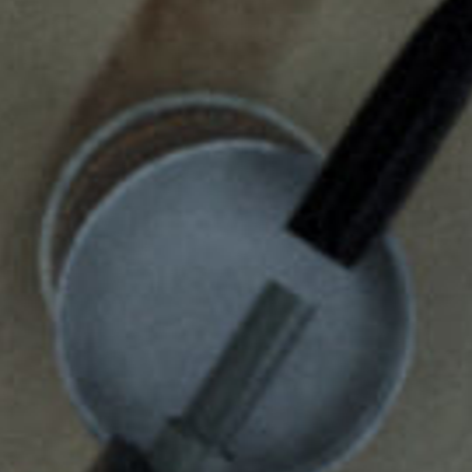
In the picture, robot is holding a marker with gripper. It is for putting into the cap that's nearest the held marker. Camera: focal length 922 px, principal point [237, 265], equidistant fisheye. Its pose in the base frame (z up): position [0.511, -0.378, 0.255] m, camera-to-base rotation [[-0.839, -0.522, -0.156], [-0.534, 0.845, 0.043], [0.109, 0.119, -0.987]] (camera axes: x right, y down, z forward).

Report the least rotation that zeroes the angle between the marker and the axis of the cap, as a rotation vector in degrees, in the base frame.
[-4, 0, 1]
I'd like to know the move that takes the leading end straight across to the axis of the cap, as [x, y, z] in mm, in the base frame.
[0.2, 0.0, -1.6]
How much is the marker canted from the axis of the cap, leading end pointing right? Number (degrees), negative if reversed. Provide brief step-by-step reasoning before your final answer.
Leading end at [293, 294]
20 mm back along its center line: [224, 402]
If it were straight, that would be at [224, 400]
The difference has a component of 0.3 px right
At about 6.39 px/mm, that's 0.3 / 6.39 = 0.0 mm
Its rear end leans asin(0.0 / 20) = 0° that way
Answer: 0
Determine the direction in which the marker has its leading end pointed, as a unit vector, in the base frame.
[-0.02, -1.00, -0.07]
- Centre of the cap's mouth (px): [317, 250]
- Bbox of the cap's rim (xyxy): [289, 232, 344, 267]
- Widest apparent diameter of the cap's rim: 66 px
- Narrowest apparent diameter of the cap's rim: 1 px
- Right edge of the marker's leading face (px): [317, 309]
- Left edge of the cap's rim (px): [289, 232]
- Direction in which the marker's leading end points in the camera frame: [0.54, -0.84, 0.02]
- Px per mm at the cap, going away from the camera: 0.0
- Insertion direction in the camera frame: [0.53, -0.84, -0.05]
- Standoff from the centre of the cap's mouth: 7.7 mm
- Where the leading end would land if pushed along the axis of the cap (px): [320, 252]
